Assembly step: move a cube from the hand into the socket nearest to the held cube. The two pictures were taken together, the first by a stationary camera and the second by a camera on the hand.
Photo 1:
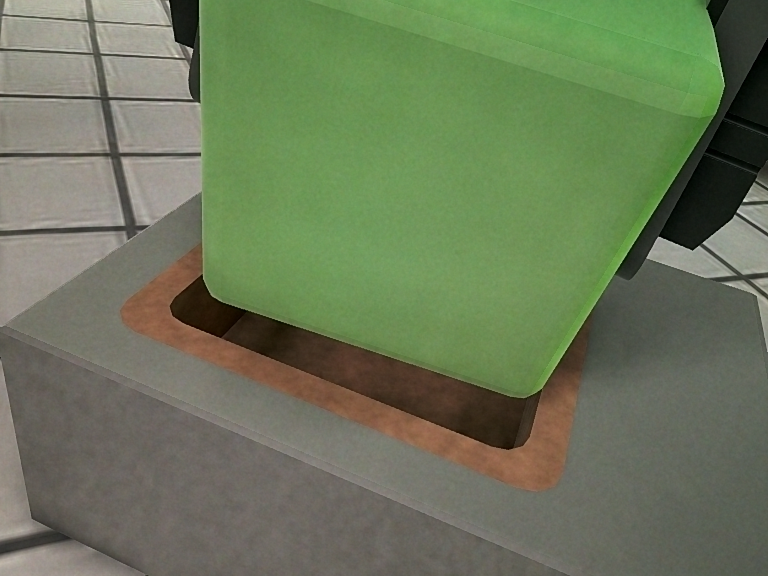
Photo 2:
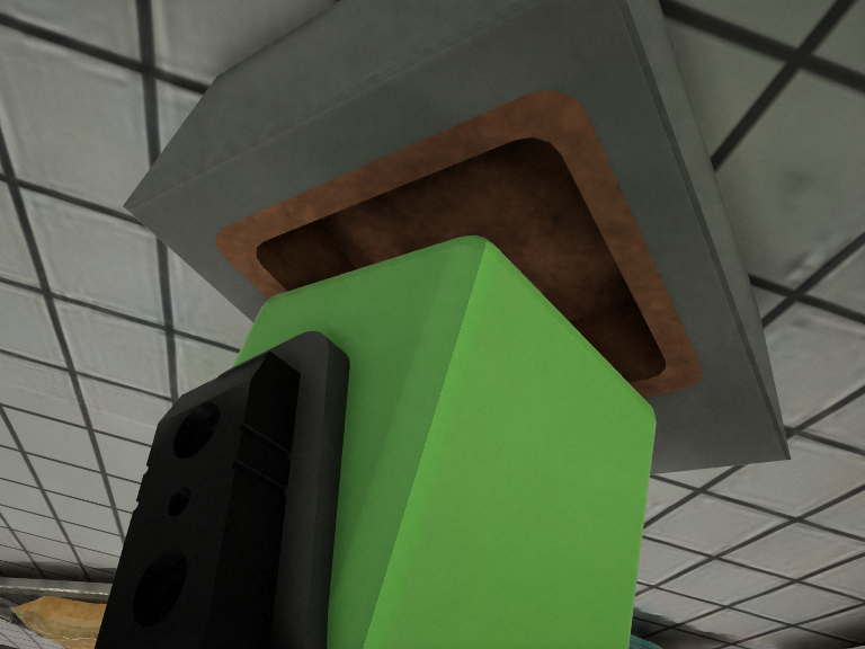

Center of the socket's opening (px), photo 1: [395, 285]
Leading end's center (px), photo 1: [402, 246]
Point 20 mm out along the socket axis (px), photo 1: [419, 180]
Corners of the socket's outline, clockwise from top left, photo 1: [156, 312], [315, 177], [574, 264], [524, 459]
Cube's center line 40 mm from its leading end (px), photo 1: [470, 12]
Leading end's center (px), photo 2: [459, 347]
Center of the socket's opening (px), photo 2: [465, 313]
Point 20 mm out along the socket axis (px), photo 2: [448, 411]
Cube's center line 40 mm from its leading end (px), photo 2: [383, 599]
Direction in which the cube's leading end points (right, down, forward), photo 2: [0.28, -0.84, 0.47]
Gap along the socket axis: 7.7 mm
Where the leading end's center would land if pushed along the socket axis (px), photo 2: [465, 312]
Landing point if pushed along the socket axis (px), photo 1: [394, 284]

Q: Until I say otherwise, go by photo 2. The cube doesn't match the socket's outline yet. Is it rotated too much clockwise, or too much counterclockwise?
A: It's rotated too much counterclockwise.

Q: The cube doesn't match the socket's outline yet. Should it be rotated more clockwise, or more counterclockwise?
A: It should be rotated more clockwise.

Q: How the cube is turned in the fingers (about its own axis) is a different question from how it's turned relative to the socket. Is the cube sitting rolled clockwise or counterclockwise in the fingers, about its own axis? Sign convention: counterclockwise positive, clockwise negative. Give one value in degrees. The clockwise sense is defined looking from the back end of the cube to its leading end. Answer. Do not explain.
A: 8

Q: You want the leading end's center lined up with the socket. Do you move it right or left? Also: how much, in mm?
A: Right, 0.1 mm

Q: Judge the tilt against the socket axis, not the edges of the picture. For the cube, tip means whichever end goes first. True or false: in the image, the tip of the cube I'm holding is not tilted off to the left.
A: True

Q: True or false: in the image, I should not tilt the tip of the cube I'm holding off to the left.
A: False

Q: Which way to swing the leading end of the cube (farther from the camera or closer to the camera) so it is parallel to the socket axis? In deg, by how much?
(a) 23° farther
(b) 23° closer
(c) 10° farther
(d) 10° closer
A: c

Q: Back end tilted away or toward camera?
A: away
